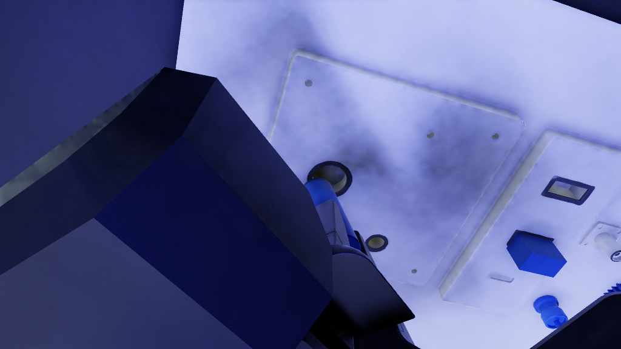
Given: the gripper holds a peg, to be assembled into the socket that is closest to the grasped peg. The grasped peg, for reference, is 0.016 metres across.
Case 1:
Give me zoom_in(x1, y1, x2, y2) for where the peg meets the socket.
zoom_in(250, 140, 350, 240)
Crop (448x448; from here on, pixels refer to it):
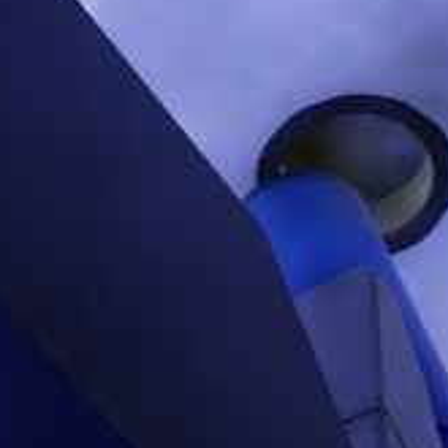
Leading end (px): (298,232)
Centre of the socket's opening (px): (356,180)
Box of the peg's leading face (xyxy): [226, 167, 368, 295]
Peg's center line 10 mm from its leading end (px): (316,277)
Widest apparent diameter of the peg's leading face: 145 px
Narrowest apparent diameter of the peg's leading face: 125 px
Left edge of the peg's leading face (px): (226,243)
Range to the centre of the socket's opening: 20.2 cm
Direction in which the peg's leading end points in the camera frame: [-0.18, -0.43, 0.88]
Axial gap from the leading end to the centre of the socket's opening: 3 mm
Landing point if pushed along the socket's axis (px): (297,217)
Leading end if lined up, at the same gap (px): (357,195)
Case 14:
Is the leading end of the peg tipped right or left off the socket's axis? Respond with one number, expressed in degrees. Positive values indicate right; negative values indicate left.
-10
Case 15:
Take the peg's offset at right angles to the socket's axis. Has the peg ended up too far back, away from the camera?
Yes
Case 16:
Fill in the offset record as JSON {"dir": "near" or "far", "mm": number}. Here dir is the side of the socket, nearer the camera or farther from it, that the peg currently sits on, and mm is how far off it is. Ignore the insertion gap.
{"dir": "far", "mm": 5}
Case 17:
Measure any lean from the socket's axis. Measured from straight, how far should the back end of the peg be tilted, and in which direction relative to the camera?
6°, away from the camera
